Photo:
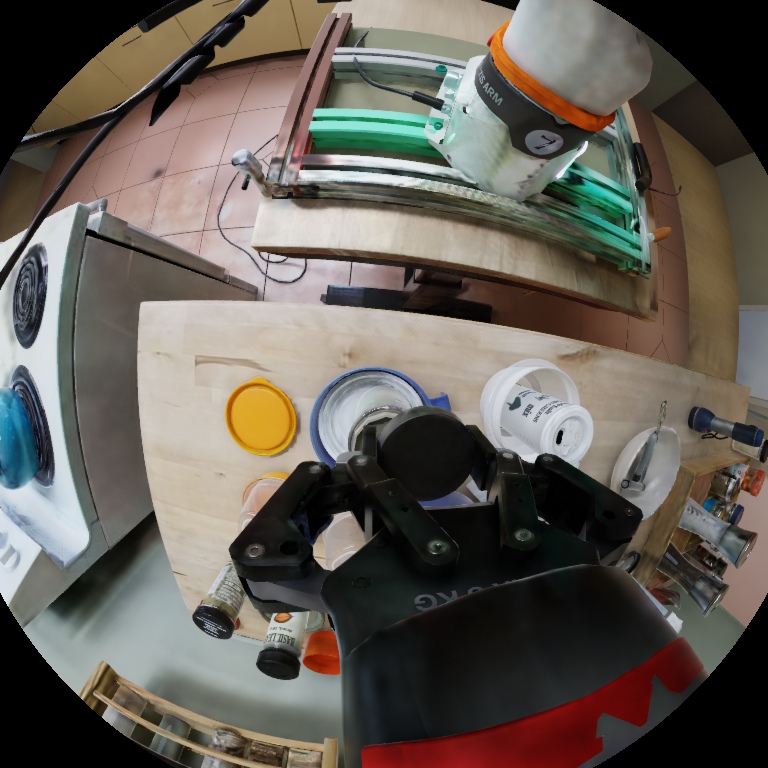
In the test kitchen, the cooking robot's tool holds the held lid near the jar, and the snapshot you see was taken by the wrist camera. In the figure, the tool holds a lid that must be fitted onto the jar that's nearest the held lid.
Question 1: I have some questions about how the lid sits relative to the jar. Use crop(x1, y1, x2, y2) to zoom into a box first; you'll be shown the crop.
crop(290, 300, 520, 530)
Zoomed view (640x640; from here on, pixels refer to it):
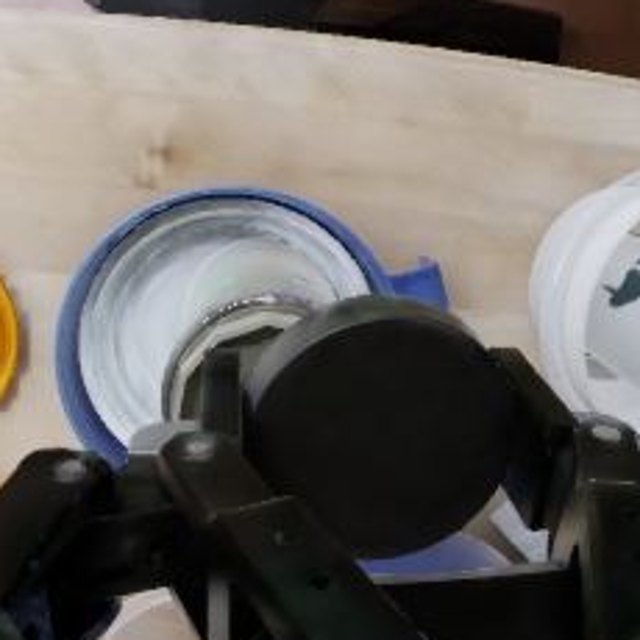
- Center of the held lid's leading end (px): (373, 418)
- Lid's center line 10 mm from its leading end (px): (383, 441)
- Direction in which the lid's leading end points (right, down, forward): [-0.06, -0.23, 0.97]
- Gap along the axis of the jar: 20.1 mm
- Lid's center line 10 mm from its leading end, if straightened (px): (382, 437)
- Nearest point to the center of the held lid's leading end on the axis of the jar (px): (278, 455)
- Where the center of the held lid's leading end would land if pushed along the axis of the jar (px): (357, 384)
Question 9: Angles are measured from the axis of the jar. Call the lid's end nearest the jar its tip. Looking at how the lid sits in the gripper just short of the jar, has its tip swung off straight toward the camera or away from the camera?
Its tip has swung 5.0° toward the camera.
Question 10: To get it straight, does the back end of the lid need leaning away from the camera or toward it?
Toward the camera
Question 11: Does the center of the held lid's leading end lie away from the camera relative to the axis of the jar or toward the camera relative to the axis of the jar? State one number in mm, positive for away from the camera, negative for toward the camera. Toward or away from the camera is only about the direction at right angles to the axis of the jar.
-2.0
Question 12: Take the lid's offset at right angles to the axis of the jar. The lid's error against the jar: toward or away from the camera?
Toward
